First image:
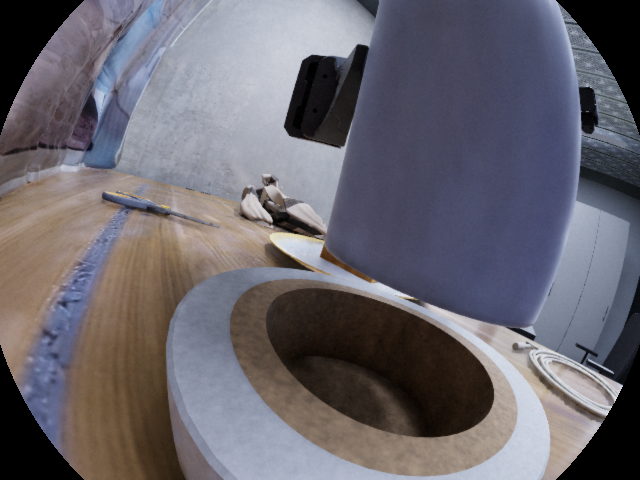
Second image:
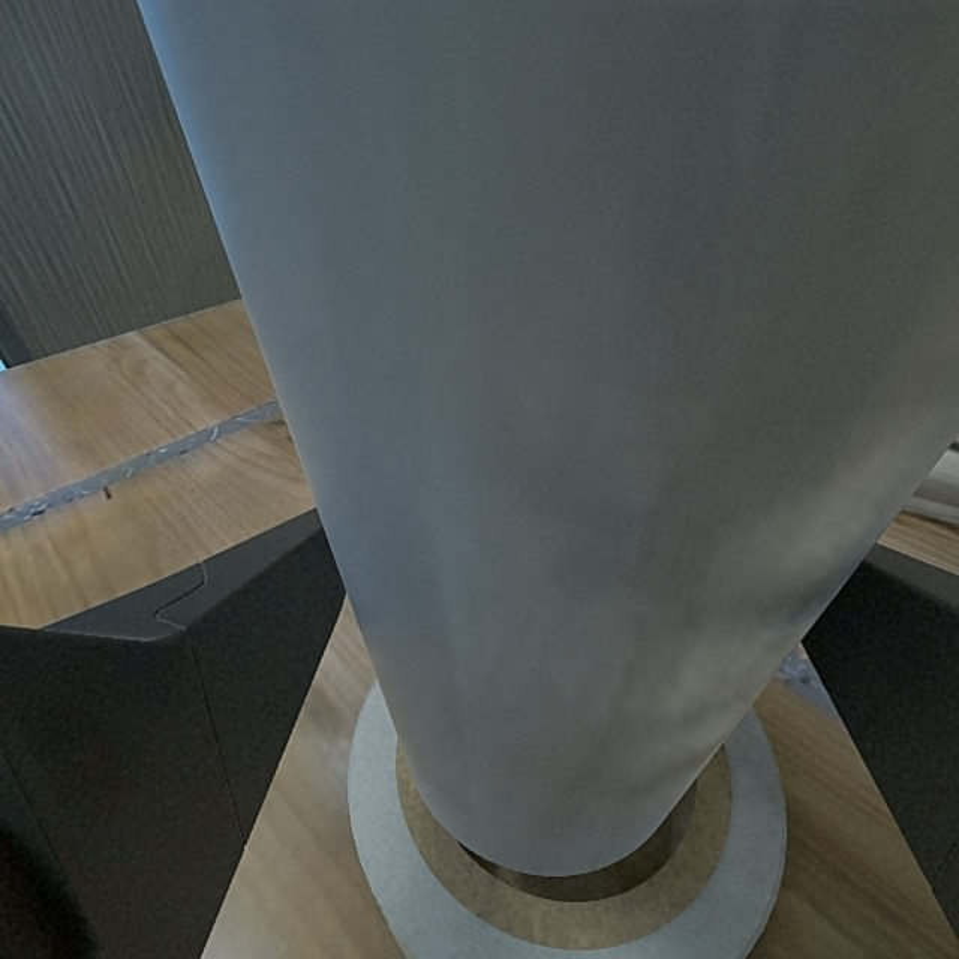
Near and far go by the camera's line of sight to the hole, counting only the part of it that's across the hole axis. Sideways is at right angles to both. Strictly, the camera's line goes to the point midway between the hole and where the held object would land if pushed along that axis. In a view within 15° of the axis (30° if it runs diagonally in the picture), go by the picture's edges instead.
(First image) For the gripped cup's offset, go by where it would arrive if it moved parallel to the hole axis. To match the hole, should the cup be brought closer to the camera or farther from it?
Closer
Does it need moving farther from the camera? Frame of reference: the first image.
No.
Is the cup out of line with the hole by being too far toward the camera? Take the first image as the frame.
No
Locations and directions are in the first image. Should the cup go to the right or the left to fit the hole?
It should go to the left.
